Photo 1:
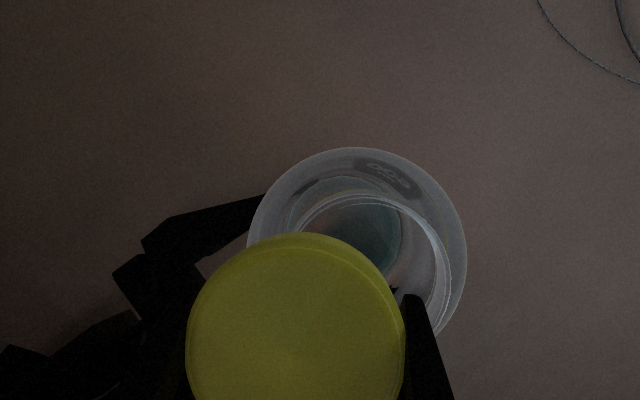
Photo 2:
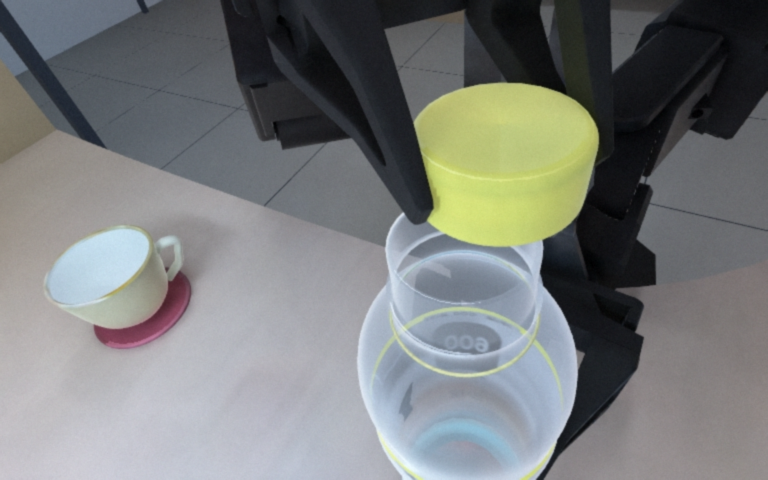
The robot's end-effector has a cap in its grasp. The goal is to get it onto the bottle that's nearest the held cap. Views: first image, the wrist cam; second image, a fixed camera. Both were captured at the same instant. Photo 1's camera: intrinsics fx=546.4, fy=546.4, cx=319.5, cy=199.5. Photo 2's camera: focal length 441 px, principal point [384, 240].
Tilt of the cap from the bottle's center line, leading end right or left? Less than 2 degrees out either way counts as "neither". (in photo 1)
neither
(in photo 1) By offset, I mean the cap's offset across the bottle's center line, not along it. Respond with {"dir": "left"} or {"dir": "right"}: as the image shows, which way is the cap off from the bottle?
{"dir": "left"}
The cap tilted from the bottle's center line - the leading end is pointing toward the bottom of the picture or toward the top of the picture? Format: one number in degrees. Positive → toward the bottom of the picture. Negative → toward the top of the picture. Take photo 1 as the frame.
-2
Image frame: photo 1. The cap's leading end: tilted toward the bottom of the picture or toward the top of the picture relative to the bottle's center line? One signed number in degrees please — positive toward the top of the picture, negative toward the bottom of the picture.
2
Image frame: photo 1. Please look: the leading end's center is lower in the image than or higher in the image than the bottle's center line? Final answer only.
Lower
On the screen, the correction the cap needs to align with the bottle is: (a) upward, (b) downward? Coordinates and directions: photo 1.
(a) upward
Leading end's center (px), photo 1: [301, 328]
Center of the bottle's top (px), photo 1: [367, 280]
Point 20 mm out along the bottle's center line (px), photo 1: [373, 296]
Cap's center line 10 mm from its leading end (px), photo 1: [297, 341]
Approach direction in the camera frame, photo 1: [0.03, 0.01, 1.00]
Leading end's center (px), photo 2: [495, 187]
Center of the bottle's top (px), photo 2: [462, 242]
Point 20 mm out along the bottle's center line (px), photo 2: [462, 177]
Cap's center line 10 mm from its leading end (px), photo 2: [497, 154]
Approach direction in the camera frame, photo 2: [0.13, 0.67, 0.73]
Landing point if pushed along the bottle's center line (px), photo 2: [494, 198]
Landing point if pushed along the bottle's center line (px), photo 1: [302, 324]
